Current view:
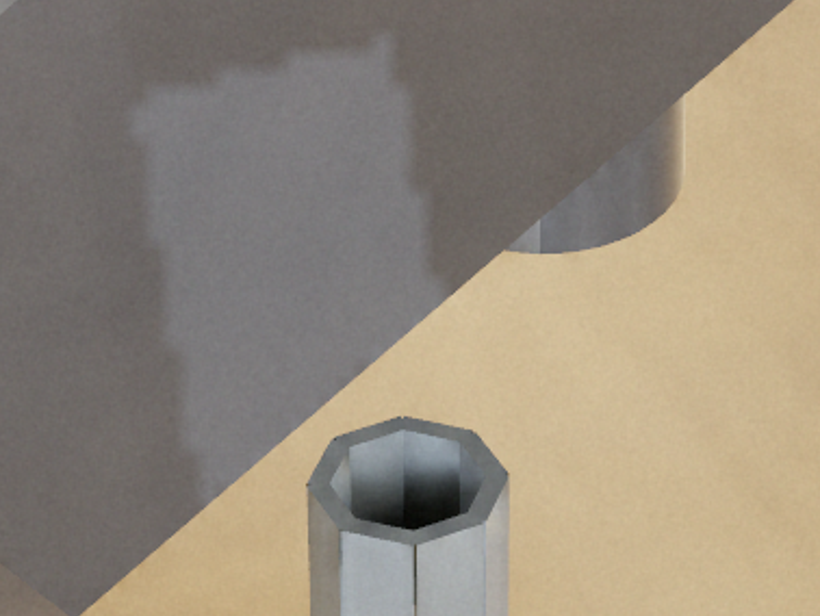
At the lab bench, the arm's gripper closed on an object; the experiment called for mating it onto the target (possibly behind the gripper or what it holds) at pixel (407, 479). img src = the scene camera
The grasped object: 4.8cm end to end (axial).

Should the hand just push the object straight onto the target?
No. Shift the object 9 mm left. Then guide it straight on.
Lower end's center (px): [544, 167]
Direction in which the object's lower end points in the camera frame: [-0.01, 0.79, 0.62]
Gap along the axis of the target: 25 mm
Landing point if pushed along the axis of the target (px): [541, 483]
